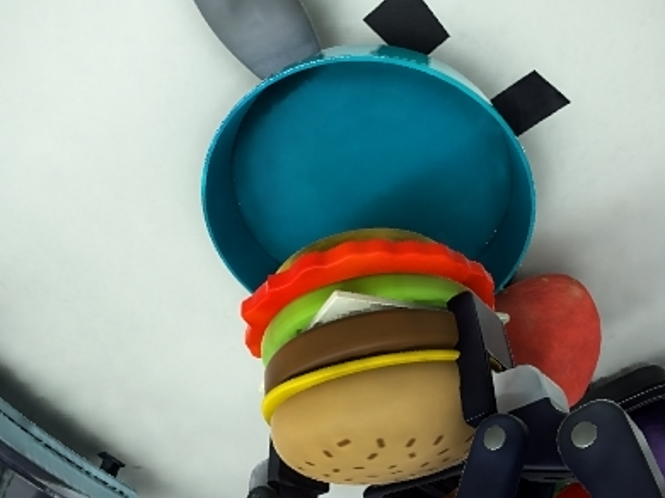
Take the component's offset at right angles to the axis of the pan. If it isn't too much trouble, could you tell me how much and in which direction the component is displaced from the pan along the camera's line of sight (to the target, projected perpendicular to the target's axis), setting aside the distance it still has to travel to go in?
15.6 mm away from the camera
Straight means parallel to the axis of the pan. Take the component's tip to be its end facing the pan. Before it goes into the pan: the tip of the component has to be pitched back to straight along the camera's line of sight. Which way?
Away from the lens
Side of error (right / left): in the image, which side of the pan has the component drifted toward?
Right
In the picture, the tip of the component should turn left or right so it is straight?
right
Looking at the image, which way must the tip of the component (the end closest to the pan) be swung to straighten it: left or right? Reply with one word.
right
